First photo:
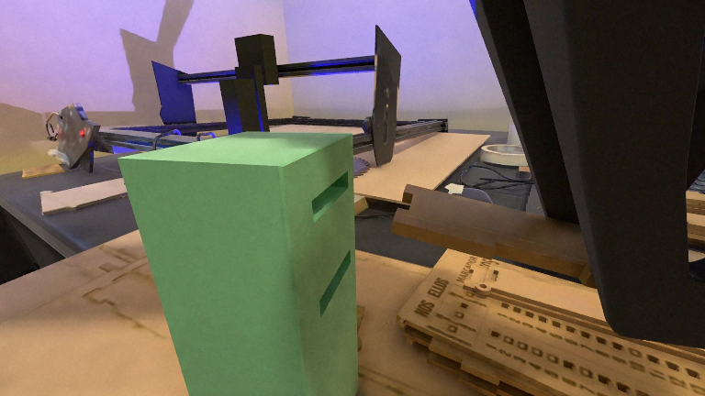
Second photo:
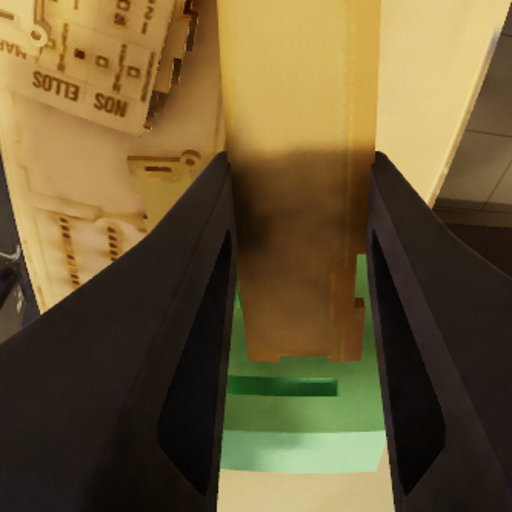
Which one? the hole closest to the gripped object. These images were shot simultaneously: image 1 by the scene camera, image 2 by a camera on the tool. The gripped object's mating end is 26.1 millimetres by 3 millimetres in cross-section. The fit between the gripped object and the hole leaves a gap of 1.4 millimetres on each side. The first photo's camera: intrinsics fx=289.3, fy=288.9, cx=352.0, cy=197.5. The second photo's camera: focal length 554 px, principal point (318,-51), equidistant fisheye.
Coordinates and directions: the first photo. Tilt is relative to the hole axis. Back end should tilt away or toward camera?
toward
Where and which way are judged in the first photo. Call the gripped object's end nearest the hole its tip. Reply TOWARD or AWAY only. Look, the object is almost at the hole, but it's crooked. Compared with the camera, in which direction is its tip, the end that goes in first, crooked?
TOWARD
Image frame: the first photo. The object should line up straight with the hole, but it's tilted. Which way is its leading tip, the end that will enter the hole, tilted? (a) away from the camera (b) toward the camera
b
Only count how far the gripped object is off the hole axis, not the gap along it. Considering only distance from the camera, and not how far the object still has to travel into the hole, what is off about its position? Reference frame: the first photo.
It is too close to the camera
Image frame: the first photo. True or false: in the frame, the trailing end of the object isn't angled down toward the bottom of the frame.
False
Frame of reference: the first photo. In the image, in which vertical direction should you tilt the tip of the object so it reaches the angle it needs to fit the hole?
Down
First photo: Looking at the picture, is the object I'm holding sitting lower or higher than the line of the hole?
lower
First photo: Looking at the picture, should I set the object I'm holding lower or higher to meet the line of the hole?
higher
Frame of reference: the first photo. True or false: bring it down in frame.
False
